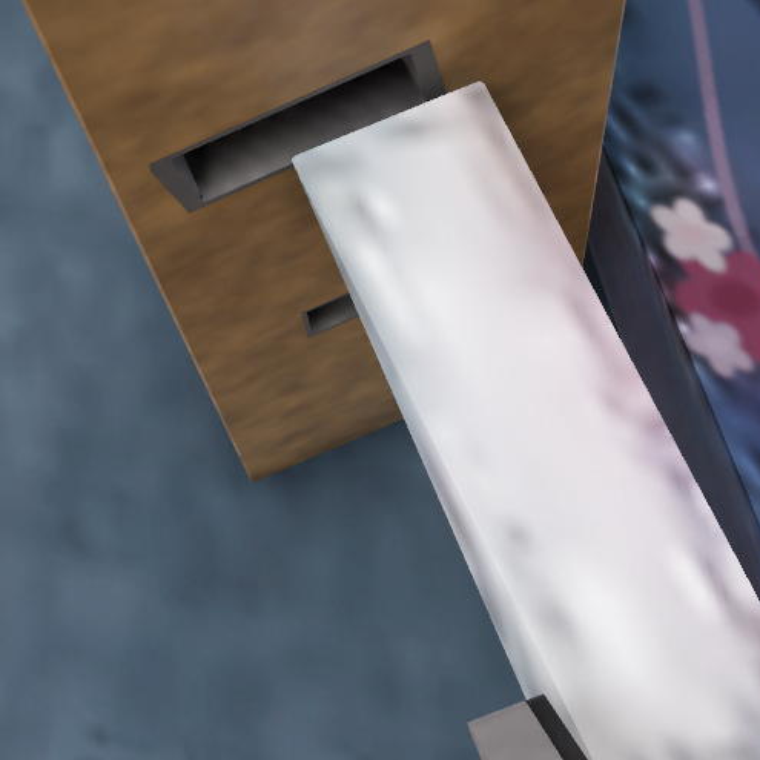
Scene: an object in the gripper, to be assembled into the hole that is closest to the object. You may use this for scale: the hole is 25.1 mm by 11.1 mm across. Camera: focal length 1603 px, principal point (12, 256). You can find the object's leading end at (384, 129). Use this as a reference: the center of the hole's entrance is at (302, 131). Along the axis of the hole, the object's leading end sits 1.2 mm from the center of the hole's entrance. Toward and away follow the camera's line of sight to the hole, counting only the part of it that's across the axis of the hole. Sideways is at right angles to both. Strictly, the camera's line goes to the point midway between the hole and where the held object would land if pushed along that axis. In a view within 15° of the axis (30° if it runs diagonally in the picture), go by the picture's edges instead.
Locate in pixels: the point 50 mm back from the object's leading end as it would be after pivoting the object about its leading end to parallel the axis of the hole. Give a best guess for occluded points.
(644, 611)
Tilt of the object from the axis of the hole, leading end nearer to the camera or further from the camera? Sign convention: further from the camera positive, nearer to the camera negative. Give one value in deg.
-8.8
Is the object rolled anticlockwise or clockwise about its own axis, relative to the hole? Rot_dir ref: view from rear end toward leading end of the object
Clockwise
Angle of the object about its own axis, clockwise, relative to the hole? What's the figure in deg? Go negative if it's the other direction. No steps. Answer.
6.3
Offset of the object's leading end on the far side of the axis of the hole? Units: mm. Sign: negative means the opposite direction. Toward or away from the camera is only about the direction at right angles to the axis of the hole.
5.4
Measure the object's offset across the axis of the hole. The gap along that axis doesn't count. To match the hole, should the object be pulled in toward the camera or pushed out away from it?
Pulled in
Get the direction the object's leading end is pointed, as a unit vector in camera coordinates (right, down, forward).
[-0.35, -0.89, 0.31]
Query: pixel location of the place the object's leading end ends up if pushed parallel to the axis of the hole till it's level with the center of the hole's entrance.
(379, 119)
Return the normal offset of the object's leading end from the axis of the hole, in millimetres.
8.8 mm
